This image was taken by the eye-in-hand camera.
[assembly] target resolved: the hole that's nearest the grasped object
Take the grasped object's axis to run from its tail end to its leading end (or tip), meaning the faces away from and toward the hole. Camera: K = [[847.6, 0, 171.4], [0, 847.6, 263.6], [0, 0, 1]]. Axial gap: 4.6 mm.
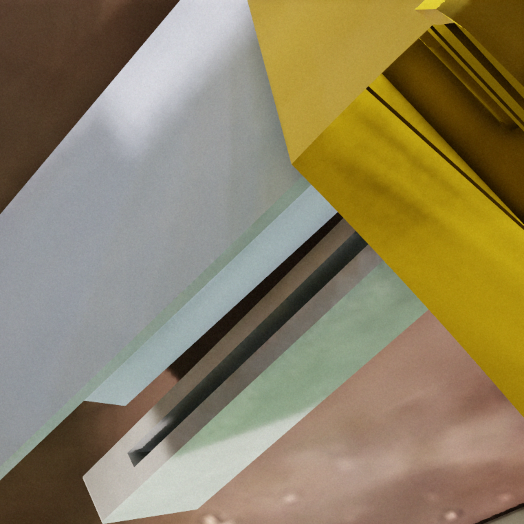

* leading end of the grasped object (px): [264, 271]
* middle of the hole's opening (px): [260, 335]
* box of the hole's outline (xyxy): [127, 169, 431, 467]
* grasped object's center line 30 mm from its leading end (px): [83, 218]
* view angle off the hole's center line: 37°
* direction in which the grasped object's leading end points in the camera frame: [0.66, 0.18, 0.73]
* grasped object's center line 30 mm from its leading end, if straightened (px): [78, 239]
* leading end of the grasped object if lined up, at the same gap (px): [238, 333]
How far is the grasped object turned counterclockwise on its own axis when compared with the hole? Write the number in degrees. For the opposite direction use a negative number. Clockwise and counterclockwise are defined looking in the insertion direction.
-1
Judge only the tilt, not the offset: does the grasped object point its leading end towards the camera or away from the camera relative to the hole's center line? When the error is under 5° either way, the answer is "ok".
ok
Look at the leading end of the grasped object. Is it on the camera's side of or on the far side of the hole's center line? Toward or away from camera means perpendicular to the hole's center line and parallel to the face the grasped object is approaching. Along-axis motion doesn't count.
camera's side
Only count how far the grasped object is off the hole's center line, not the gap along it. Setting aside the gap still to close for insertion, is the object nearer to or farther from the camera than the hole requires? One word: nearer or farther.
nearer
